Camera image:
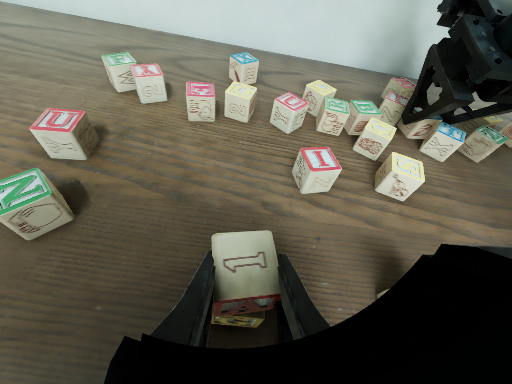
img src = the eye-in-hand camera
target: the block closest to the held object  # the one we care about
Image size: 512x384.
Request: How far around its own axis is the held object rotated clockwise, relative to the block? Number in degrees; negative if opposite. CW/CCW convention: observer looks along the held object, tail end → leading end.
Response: -12
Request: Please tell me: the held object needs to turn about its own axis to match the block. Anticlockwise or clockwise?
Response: clockwise
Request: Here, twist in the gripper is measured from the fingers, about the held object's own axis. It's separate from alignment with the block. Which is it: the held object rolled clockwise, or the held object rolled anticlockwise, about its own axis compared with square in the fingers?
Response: anticlockwise
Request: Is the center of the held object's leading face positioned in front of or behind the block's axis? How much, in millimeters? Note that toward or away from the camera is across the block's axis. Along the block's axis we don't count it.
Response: 0.7 mm behind
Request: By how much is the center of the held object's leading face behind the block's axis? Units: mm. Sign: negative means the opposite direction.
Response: 0.7
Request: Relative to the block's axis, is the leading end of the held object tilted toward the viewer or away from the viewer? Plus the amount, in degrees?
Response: 1 deg toward
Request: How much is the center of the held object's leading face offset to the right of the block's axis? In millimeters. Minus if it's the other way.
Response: 0.2
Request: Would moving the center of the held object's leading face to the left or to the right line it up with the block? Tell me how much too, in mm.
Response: 0.2 mm left
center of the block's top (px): (239, 285)
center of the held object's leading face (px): (240, 282)
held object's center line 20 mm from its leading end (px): (244, 269)
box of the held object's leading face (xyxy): [212, 254, 271, 317]
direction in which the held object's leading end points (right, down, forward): [-0.15, 0.62, 0.77]
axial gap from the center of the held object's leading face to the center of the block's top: 2.0 mm
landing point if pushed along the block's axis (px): (240, 283)
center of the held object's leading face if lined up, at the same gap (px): (239, 284)
